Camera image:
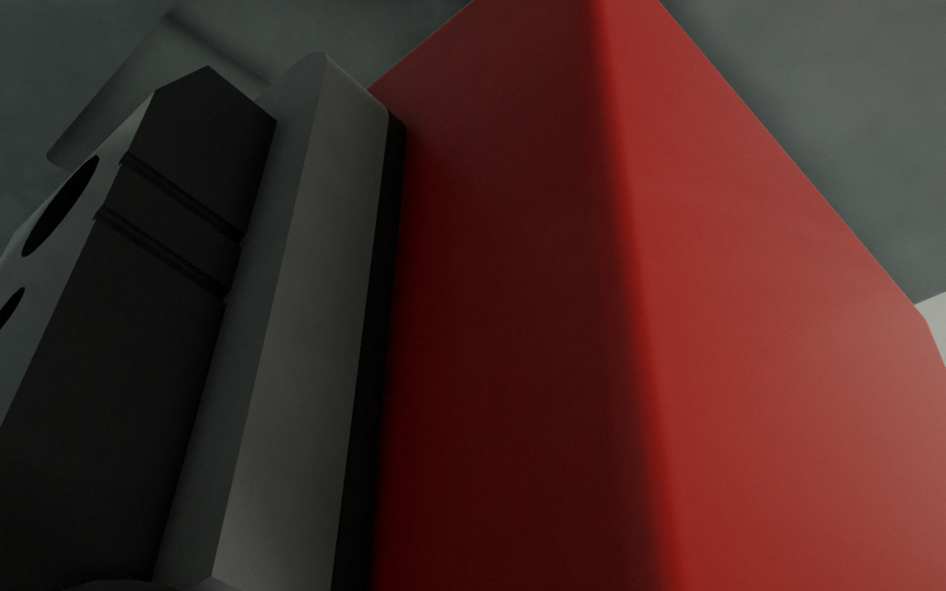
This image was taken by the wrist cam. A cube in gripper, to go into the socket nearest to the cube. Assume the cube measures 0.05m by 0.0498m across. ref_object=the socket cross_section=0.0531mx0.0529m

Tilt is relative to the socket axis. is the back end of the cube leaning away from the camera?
no
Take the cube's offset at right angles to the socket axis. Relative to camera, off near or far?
Near
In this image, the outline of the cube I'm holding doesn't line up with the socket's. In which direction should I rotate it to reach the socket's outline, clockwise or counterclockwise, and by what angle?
Counterclockwise, 3.7°.
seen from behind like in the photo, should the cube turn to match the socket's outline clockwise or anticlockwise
anticlockwise
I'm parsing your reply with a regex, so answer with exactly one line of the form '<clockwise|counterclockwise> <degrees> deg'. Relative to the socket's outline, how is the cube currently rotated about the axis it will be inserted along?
clockwise 3.7 deg
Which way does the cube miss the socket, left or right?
right
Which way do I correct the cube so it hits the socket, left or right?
left
